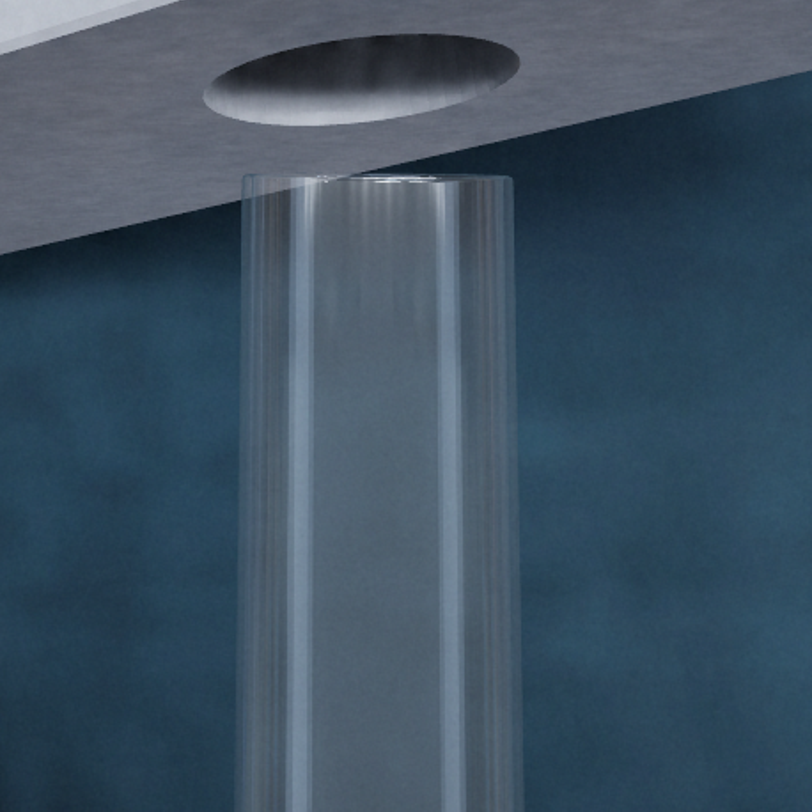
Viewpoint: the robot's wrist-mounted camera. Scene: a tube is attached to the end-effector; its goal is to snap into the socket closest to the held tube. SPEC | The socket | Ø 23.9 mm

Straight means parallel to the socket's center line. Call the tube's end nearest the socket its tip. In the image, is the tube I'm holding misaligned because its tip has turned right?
Yes
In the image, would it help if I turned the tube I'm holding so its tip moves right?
No
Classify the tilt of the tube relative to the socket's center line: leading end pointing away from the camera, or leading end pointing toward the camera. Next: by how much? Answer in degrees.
Toward, 11.0 degrees
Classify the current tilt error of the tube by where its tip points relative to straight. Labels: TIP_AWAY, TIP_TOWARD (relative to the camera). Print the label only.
TIP_TOWARD
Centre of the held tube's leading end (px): (376, 175)
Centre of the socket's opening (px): (361, 83)
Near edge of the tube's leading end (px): (373, 173)
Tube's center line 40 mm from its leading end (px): (378, 760)
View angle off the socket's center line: 74.8 degrees
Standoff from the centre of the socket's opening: 7.0 mm
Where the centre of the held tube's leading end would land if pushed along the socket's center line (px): (366, 84)
